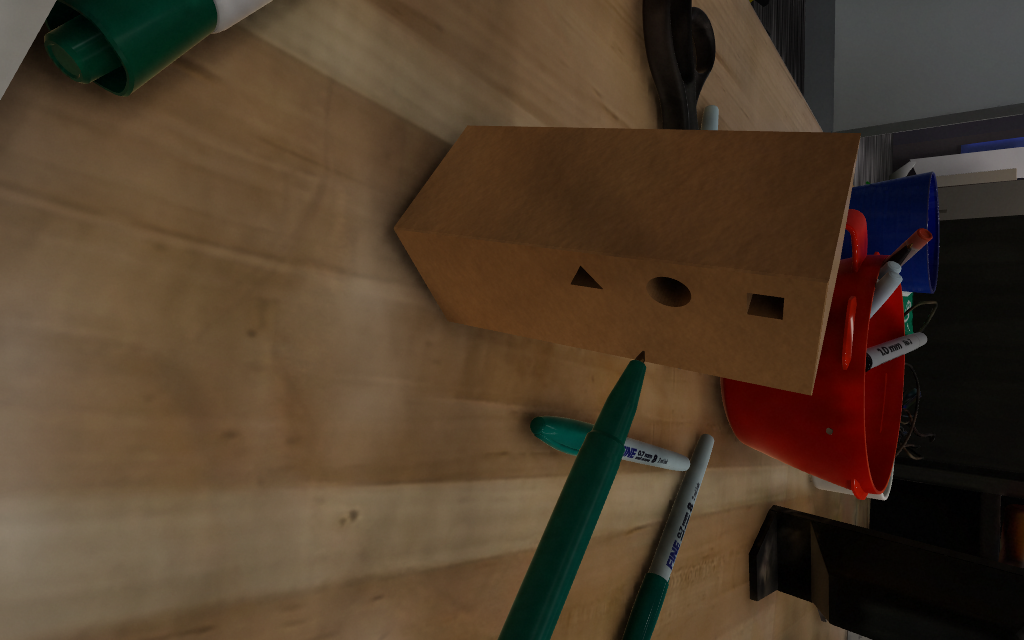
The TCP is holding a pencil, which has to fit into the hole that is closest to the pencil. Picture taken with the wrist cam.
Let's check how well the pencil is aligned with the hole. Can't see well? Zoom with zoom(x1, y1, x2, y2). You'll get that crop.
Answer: zoom(560, 220, 810, 470)
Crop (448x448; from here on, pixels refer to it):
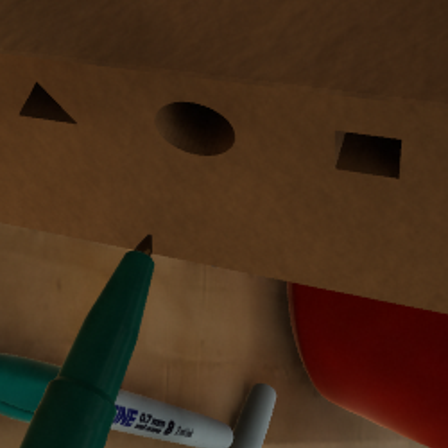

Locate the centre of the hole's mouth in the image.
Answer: [194, 129]

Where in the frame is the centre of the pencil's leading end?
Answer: [149, 235]

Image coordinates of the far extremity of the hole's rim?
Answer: [185, 151]

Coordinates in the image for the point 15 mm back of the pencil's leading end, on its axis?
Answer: [103, 346]

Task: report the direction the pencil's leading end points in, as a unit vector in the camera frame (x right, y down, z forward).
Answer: [0.43, -0.82, 0.38]

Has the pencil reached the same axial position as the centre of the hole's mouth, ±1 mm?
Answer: No

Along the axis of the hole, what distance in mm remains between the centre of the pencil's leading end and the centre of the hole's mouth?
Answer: 15.3 mm

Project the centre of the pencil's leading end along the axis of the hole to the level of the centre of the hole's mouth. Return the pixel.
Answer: [187, 138]

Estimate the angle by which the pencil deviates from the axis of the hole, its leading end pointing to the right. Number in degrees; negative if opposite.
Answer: 1

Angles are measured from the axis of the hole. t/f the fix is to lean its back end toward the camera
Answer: true

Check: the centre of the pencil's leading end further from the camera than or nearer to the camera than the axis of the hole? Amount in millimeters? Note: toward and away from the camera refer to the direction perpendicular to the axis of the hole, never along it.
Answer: 2.1 mm further

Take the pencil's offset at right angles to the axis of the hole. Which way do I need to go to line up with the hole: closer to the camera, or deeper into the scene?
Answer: Closer to the camera.
